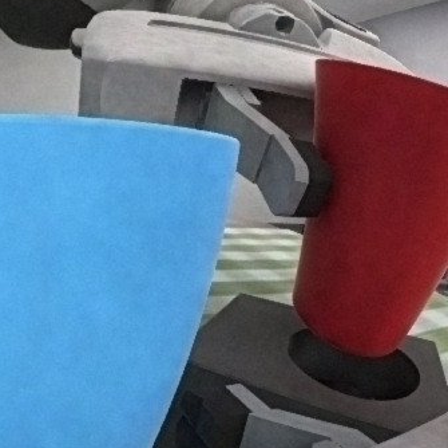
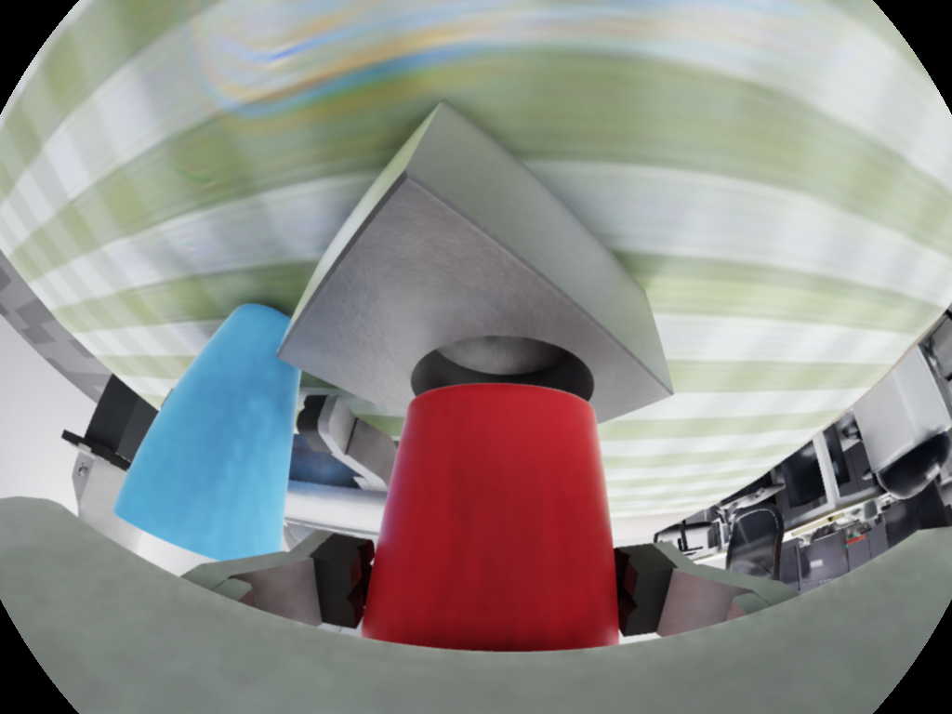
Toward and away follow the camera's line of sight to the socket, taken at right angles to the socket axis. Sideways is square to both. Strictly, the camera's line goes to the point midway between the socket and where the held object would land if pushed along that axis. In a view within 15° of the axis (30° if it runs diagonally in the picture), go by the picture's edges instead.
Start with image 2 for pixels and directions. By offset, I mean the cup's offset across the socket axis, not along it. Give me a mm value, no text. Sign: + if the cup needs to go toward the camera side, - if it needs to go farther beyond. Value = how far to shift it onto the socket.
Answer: -10.6
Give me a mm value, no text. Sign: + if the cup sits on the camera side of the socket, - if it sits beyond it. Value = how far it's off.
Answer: 10.6
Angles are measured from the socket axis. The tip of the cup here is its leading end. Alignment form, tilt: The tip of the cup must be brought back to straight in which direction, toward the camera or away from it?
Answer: The tip must be brought back 13° away from the camera.
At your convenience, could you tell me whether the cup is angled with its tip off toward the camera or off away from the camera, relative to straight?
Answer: Toward
